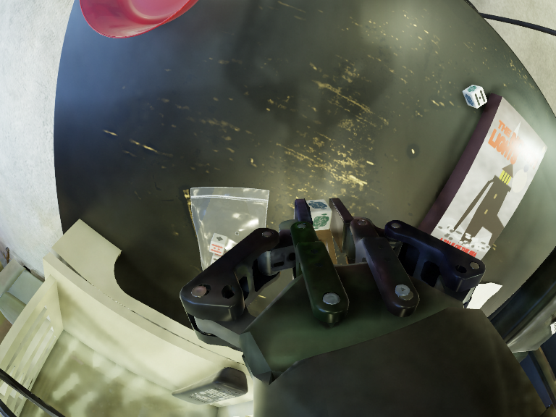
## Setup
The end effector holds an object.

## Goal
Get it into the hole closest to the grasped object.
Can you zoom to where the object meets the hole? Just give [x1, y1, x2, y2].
[280, 180, 380, 280]
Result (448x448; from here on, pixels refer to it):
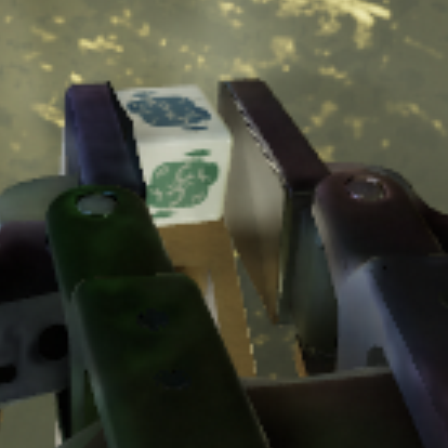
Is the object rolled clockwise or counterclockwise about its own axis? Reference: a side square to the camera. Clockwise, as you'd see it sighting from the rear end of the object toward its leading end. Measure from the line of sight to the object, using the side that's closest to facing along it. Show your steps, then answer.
Across its leading end, its midline runs from (109, 202) to (206, 193)
Square to the camera, that would run from (108, 191) to (209, 204)
So it's rolled about 22° counterclockwise
So: counterclockwise
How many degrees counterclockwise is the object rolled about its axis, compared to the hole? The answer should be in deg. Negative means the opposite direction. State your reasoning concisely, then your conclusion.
Across its leading end, its midline runs from (109, 202) to (206, 193)
Matched to the hole, that would run from (107, 195) to (209, 200)
So it's rolled about 13° counterclockwise
So: 13
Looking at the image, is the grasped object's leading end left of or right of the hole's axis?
left
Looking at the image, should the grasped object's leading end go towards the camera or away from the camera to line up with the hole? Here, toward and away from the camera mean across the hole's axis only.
away
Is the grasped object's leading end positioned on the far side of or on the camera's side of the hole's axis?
camera's side
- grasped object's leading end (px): (158, 197)
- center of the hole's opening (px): (157, 301)
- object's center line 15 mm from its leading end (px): (169, 115)
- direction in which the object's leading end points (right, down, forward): [-0.03, 0.85, 0.52]
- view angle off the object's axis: 56°
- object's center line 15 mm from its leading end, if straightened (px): (169, 115)
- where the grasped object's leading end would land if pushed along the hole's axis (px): (142, 315)
